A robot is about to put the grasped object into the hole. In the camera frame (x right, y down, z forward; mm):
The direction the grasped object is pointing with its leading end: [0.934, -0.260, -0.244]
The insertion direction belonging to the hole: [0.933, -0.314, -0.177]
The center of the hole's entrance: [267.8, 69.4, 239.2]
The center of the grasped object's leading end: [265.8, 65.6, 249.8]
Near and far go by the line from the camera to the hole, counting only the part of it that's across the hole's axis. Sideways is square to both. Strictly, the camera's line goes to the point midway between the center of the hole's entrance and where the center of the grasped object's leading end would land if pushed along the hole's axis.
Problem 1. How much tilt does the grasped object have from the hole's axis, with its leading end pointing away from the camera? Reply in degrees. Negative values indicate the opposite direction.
-2.1
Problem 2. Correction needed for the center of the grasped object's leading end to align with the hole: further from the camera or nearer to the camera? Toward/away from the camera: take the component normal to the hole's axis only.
Nearer
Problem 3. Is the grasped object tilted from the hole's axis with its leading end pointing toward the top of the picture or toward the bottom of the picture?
Down
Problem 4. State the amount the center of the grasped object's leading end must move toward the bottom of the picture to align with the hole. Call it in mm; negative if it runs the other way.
8.6
